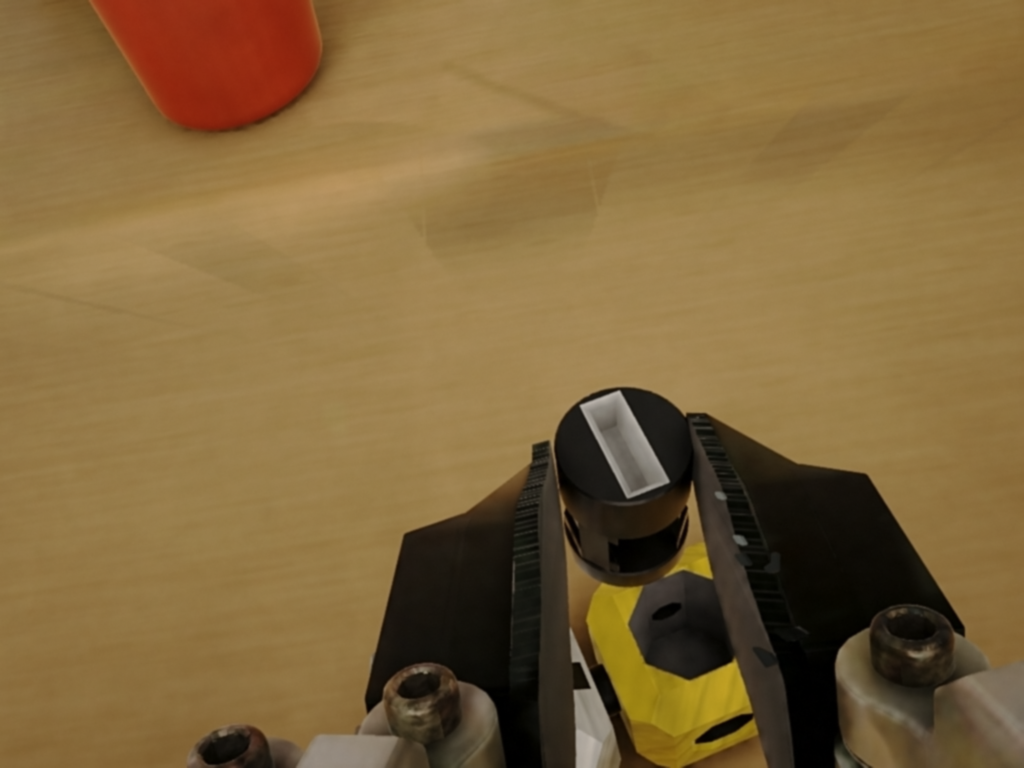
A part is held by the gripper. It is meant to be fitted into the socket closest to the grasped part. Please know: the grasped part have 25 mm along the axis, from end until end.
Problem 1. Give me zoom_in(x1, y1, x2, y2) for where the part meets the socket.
zoom_in(380, 290, 810, 720)
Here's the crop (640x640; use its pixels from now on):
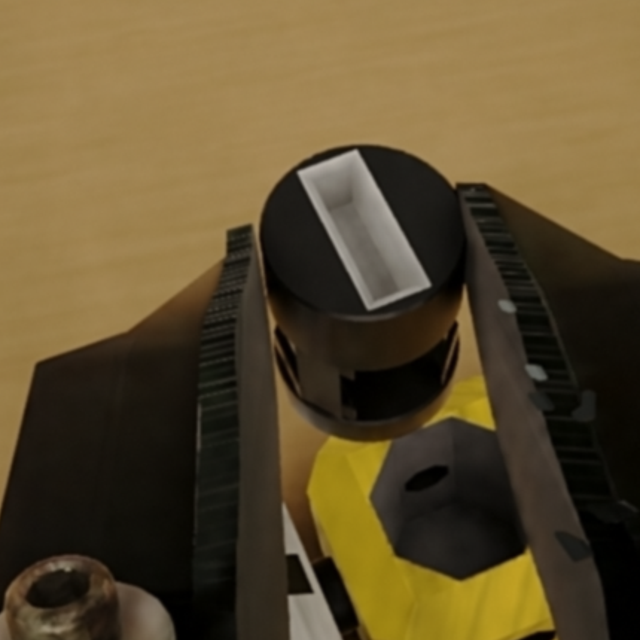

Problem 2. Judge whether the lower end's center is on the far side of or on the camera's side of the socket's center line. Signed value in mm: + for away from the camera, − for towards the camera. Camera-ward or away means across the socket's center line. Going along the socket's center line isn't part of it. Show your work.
Lower end at (366, 368), socket at (455, 494)
Gap along the axis ≈ 30.4 mm
Pushed straight in, it lands at (385, 493)
Its miss has a component of 5.9 px away from the camera
Scale that way ≈ 8.62 px/mm
Offset = 5.9 / 8.62 = 0.7 mm
So: 0.7

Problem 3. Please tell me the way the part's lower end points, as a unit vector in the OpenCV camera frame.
[0.10, 0.57, 0.81]

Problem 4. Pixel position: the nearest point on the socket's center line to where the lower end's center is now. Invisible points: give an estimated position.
(448, 367)
